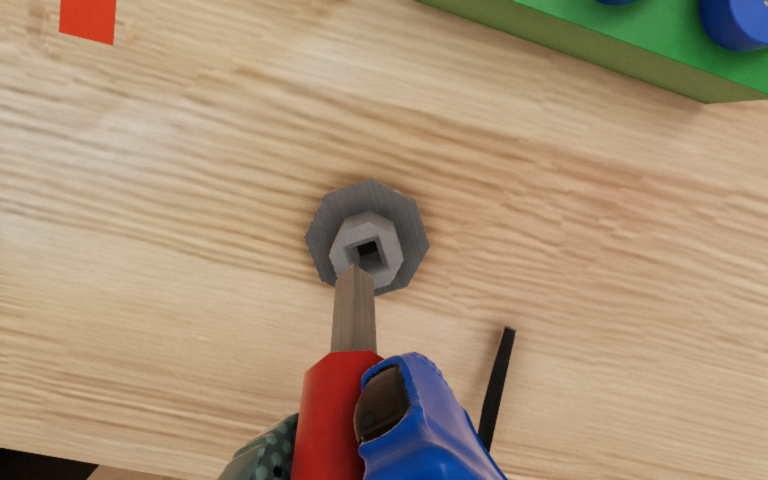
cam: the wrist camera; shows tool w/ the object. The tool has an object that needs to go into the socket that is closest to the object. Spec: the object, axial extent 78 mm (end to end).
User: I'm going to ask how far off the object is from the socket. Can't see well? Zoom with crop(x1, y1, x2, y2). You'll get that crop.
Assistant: crop(250, 170, 450, 370)
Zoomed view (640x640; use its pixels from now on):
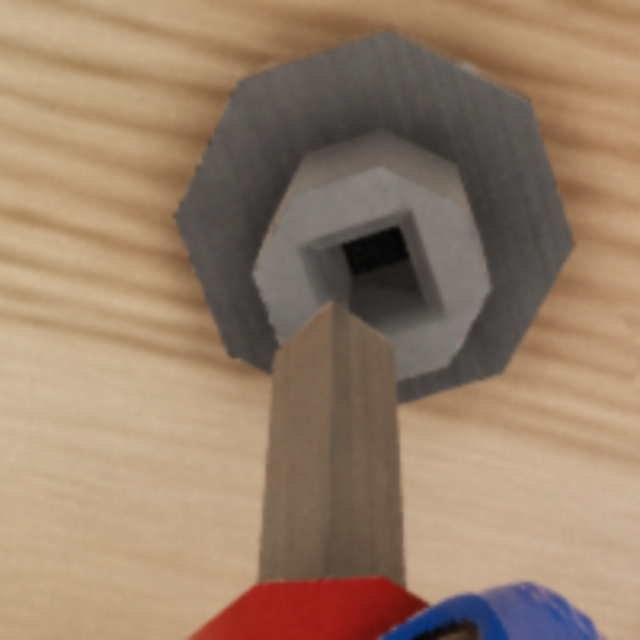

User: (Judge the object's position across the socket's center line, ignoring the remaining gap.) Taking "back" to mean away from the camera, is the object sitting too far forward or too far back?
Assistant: too far forward

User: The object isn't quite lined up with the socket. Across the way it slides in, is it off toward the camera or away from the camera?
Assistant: toward

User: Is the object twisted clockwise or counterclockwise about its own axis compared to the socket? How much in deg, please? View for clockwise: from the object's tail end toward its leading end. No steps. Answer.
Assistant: counterclockwise, 29 deg

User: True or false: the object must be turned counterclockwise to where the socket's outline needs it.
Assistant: False

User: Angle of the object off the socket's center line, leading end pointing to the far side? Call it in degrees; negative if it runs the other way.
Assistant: -18

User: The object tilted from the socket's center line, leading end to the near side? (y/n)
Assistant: yes

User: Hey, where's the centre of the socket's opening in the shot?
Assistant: (372, 281)

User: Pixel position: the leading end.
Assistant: (335, 337)

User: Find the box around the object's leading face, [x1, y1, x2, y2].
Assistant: [276, 290, 393, 381]

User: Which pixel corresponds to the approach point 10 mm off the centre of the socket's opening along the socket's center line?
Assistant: (370, 311)

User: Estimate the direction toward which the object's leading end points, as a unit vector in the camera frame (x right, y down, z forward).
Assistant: [-0.05, -0.56, 0.83]

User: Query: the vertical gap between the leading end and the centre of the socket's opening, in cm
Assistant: 2.80 cm

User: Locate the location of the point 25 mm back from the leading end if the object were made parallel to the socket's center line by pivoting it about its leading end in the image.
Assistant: (317, 464)

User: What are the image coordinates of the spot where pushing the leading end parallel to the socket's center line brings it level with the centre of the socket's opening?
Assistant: (347, 246)
